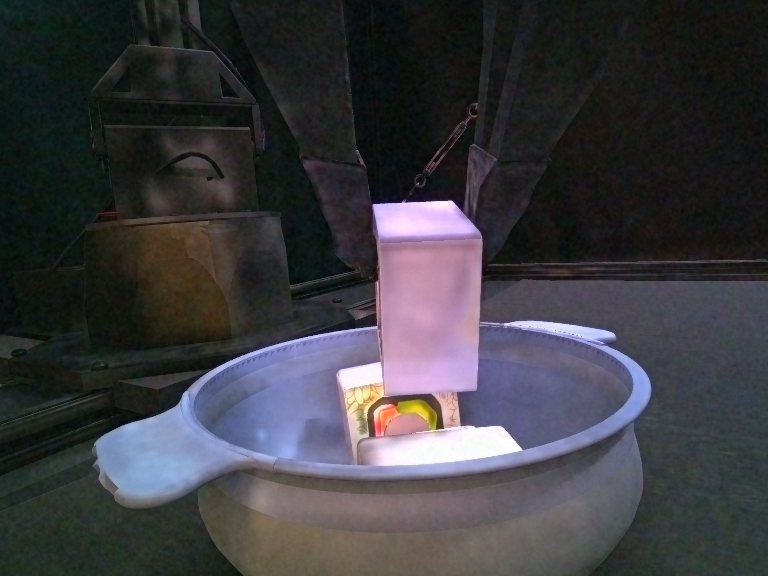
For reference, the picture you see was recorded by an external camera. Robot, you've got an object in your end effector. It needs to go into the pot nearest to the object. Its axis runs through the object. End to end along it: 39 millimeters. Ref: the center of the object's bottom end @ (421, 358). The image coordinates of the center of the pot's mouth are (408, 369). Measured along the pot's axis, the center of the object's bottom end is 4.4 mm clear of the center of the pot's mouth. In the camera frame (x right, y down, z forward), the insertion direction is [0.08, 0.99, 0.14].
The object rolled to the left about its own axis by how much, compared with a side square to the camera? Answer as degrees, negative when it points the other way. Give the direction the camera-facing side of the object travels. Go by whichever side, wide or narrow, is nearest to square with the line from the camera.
-7
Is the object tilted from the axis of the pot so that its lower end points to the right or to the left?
Left
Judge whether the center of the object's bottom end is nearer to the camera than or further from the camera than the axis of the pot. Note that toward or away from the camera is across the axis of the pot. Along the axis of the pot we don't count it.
Nearer
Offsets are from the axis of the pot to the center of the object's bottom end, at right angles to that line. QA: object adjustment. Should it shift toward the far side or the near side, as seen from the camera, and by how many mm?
Far side, 6 mm
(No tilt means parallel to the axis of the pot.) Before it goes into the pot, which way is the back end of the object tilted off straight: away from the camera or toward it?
The back end is tilted 13° toward the camera.
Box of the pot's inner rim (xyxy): [195, 325, 631, 465]
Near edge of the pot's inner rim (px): (411, 468)
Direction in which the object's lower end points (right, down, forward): [0.03, 0.93, 0.36]
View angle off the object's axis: 61 degrees
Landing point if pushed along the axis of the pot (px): (422, 374)
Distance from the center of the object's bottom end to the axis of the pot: 7 mm
